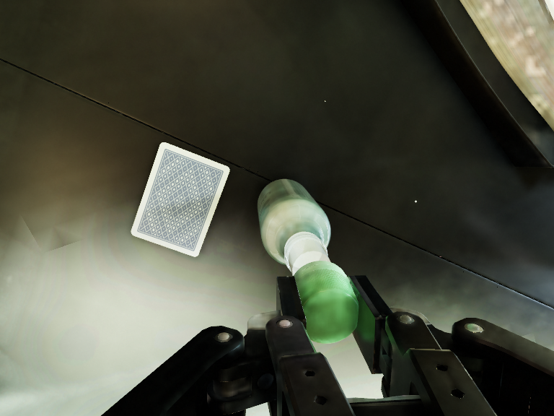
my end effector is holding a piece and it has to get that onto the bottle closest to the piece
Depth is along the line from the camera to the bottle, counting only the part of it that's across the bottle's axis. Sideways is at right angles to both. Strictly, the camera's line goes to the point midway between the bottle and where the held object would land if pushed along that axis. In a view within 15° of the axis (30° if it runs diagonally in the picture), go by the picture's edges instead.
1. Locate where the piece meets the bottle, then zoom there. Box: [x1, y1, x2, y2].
[230, 200, 380, 350]
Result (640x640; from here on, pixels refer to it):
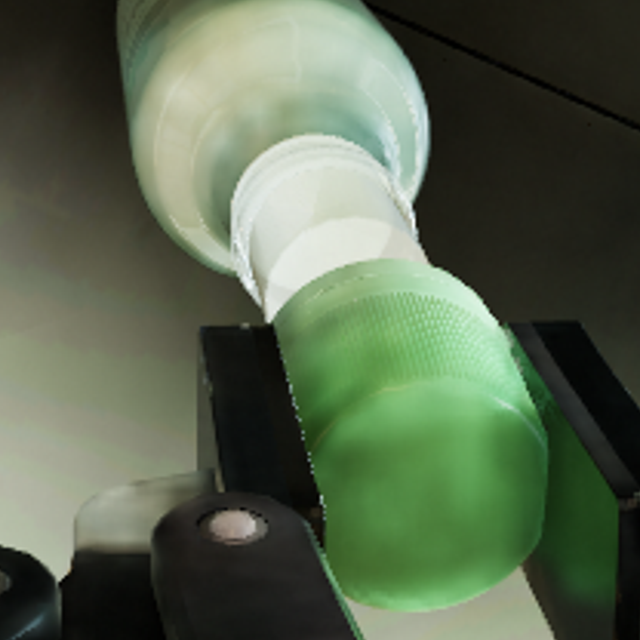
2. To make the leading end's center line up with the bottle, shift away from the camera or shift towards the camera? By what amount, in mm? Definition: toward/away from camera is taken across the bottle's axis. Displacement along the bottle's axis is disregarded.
Away, 6.5 mm
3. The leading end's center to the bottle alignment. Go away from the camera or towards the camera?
Away
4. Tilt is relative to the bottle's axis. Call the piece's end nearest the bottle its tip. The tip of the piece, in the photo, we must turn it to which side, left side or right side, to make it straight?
left
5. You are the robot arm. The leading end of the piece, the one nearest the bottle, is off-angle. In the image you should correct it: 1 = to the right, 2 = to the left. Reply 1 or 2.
2
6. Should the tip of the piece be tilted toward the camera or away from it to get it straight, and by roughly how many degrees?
Away from the camera, 7°
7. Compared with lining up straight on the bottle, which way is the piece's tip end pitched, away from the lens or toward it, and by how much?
Toward the lens, 7°
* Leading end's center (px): [377, 367]
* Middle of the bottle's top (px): [350, 299]
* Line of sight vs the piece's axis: 33°
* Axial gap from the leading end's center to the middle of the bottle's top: 33.3 mm
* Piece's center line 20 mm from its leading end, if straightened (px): [416, 460]
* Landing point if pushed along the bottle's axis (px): [329, 253]
